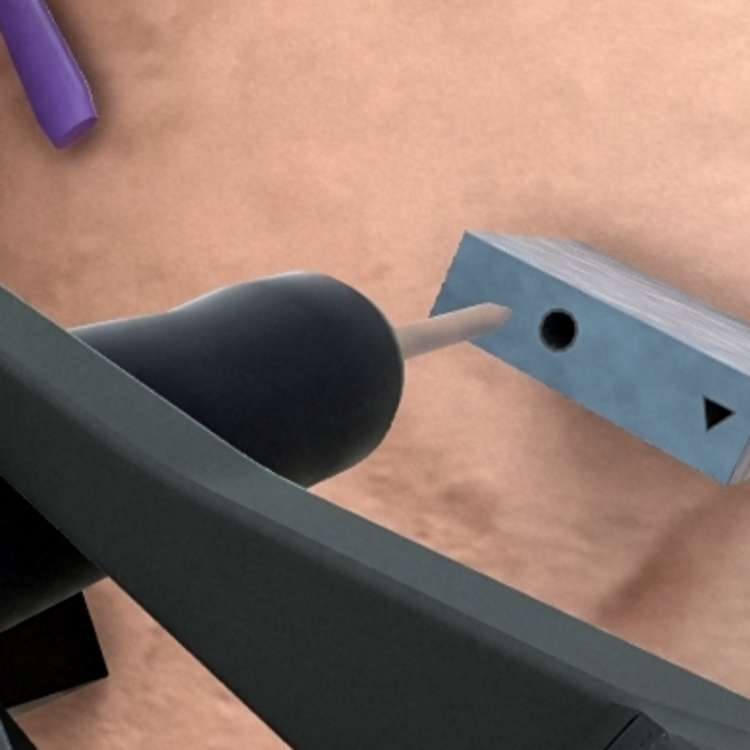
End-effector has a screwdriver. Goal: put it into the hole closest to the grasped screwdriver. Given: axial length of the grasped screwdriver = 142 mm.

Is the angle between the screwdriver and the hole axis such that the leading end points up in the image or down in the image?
up
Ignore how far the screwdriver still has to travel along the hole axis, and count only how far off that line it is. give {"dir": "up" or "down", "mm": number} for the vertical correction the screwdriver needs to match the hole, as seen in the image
{"dir": "down", "mm": 2.7}
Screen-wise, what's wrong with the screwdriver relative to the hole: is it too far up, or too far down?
It's too far up on the screen.
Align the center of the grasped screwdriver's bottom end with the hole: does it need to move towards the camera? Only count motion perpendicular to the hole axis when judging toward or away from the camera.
yes
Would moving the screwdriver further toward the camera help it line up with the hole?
Yes
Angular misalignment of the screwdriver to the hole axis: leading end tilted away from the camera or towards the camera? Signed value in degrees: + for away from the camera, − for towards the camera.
+5
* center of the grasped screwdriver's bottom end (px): (508, 311)
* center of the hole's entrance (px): (558, 330)
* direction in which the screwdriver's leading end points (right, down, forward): [0.49, -0.04, 0.87]
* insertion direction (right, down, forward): [0.56, 0.06, 0.82]
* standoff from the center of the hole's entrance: 13.5 mm
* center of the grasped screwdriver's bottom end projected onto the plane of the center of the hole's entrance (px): (547, 311)
